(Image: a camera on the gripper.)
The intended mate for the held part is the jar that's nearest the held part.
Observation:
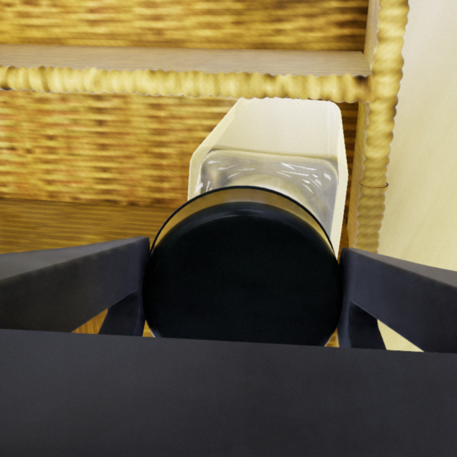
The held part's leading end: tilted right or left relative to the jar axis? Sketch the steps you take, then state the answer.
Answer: Leading end at (241, 275)
10 mm back along its center line: (242, 295)
If it were straight, that would be at (235, 297)
The difference has a component of 6.2 px right
At about 4.67 px/mm, that's 6.2 / 4.67 = 1.3 mm
Its back end leans asin(1.3 / 10) = 7° that way, so its leading end points left
So: Left
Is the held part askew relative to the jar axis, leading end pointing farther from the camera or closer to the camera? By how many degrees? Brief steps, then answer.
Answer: If it were straight, the held part would be seen about 29° from end-on
It's seen about 24° from end-on
Its back end leans 29 - 24 = 5° closer to the camera, so its leading end points farther from the camera
So: Farther, 5°
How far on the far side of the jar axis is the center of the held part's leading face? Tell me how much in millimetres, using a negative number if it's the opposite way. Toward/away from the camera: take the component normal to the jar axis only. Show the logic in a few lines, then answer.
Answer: Leading end at (241, 275), jar at (253, 260)
Gap along the axis ≈ 4.8 mm
Pushed straight on, it lands at (244, 266)
Its miss has a component of 8.4 px farther from the camera
Scale that way ≈ 3.71 px/mm
Offset = 8.4 / 3.71 = 2.3 mm
So: 2.3
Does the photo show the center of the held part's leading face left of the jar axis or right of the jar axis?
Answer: Left
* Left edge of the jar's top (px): (177, 237)
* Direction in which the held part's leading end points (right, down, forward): [0.01, -0.33, 0.94]
